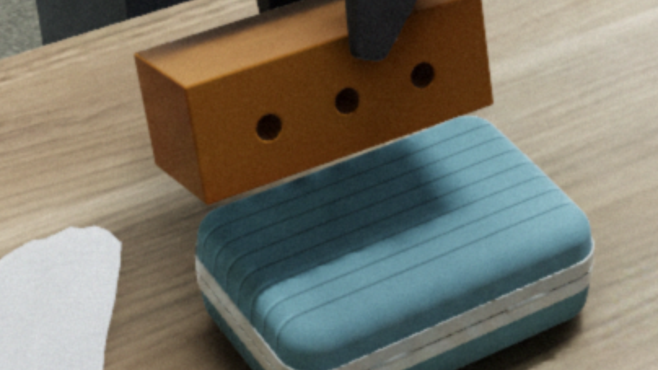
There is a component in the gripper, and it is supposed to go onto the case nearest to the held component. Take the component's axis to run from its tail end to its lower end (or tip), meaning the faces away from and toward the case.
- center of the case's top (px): [393, 215]
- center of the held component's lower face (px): [325, 135]
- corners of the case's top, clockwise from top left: [201, 212], [473, 110], [588, 219], [301, 337]
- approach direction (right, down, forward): [0.03, 0.79, 0.62]
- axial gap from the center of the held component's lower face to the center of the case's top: 29 mm
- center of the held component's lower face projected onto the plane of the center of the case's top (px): [328, 203]

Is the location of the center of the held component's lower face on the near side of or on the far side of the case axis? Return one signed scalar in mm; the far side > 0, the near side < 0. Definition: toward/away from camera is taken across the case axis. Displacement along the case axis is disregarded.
7

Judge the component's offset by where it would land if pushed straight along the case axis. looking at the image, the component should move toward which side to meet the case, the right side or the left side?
the right side

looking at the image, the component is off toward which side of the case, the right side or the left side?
the left side

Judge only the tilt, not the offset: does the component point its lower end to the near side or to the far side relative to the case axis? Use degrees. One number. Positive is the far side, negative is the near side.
-14

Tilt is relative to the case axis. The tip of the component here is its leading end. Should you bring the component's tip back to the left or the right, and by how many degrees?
The left, 6°

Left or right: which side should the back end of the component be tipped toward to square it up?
Right
